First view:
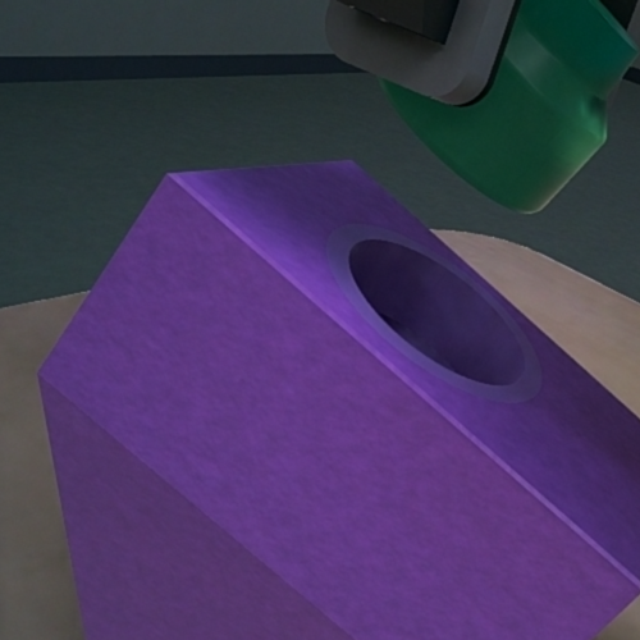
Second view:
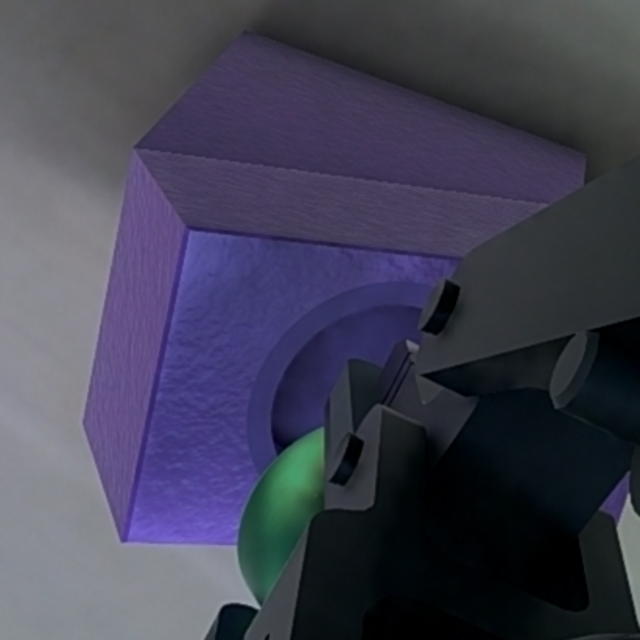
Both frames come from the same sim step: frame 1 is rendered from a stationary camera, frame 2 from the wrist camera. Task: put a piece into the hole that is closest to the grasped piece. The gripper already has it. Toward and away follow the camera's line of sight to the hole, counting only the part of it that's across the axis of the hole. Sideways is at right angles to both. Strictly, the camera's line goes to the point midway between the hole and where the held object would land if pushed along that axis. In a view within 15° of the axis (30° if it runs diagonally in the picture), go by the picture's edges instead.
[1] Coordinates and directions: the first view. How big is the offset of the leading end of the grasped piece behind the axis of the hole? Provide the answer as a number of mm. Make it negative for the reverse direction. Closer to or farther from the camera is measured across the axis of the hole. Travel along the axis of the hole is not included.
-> -2
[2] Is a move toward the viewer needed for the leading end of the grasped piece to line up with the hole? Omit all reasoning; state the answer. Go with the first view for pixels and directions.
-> No
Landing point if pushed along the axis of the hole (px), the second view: (290, 429)
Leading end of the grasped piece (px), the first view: (461, 138)
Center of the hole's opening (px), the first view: (442, 310)
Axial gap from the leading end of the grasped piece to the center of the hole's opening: 25 mm
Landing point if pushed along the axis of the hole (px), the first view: (367, 260)
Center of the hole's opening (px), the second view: (377, 407)
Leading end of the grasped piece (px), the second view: (345, 517)
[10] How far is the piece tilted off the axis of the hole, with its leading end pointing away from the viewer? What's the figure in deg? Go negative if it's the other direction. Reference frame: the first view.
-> +1.2
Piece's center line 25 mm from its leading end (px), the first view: (575, 14)
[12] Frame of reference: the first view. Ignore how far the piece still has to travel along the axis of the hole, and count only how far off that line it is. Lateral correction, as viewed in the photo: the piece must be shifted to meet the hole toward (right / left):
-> Right
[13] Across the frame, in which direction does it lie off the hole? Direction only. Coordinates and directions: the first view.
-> left
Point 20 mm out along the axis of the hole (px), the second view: (428, 472)
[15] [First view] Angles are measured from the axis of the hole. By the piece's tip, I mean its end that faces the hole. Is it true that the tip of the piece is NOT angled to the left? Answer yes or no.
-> no
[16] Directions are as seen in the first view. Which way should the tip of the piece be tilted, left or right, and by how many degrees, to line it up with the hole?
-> Right, 4.8 degrees
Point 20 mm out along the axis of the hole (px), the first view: (515, 221)
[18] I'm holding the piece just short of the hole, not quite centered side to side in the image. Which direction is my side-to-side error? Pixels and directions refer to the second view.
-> Leftward.
